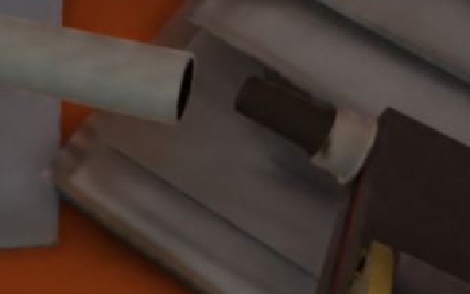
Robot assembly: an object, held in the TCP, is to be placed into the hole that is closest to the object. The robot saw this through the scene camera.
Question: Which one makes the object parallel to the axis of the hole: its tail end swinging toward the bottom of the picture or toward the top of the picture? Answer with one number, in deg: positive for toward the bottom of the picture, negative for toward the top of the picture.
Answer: -15.0
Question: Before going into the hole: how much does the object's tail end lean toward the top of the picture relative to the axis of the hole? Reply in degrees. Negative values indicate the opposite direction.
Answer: -15.0
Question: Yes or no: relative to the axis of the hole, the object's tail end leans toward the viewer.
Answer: No
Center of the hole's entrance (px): x=185, y=89
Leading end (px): x=242, y=91
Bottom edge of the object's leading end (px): x=233, y=110
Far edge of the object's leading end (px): x=239, y=89
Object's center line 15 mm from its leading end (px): x=307, y=124
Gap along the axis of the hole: 1.17 cm
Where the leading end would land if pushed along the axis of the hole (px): x=186, y=79
